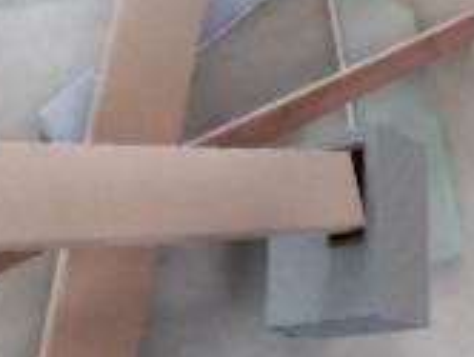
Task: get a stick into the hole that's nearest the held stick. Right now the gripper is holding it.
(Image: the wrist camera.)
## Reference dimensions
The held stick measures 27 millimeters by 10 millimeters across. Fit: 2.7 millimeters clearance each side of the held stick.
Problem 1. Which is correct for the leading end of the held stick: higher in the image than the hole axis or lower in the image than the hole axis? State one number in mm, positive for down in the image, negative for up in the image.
-1.2
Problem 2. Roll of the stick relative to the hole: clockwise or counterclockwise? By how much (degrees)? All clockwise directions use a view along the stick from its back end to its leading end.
Counterclockwise, 5°
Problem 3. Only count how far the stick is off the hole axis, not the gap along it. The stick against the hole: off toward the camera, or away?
toward the camera
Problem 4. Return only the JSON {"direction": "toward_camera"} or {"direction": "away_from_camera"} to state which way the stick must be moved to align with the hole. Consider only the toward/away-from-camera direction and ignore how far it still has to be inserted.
{"direction": "away_from_camera"}
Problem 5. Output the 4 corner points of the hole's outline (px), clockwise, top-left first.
[329, 156], [362, 147], [363, 236], [329, 242]
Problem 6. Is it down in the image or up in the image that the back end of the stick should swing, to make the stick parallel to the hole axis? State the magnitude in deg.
Up, 14°
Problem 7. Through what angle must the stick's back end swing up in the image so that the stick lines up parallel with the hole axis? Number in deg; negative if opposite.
14
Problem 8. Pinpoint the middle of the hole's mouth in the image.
[346, 195]
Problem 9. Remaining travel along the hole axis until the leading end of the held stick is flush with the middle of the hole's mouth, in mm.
3.5 mm
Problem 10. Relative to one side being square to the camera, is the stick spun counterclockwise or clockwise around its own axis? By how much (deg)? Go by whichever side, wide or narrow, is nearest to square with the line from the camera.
Counterclockwise, 15°
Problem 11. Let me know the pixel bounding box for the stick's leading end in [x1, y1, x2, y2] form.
[329, 150, 366, 232]
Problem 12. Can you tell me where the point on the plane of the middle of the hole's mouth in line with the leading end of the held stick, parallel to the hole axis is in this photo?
[353, 194]
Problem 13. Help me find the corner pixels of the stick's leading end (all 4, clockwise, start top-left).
[329, 159], [349, 150], [366, 225], [345, 232]
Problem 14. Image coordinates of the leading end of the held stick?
[347, 192]
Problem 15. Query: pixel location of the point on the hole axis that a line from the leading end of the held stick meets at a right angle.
[340, 193]
